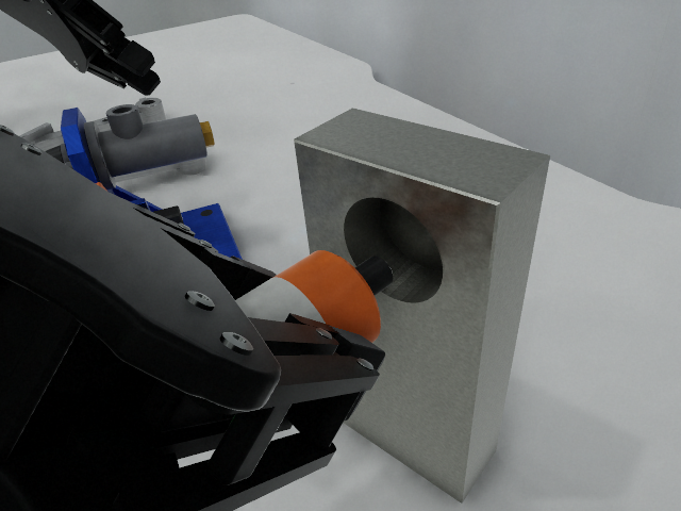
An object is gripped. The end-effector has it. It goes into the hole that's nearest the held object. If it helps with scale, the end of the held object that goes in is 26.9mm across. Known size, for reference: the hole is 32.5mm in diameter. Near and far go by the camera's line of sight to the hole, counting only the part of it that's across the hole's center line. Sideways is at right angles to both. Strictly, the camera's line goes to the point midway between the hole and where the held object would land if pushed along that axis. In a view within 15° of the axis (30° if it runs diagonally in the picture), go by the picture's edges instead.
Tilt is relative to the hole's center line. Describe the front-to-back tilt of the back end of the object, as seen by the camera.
Leaning away from the camera
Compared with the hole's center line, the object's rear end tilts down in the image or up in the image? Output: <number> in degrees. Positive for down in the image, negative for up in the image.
-5.1
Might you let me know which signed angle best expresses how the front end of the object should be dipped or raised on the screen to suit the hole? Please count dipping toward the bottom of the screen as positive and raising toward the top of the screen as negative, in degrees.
-5.1°
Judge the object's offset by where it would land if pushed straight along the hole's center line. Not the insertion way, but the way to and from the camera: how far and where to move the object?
1.7 mm closer to the camera
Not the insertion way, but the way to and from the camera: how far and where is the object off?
1.7 mm too far from the camera
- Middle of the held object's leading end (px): (382, 269)
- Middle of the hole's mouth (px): (390, 252)
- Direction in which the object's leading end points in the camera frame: [0.74, -0.47, 0.49]
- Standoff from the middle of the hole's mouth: 4.6 mm
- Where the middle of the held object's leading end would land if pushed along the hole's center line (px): (392, 260)
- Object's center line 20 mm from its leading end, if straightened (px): (333, 312)
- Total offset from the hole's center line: 2.7 mm
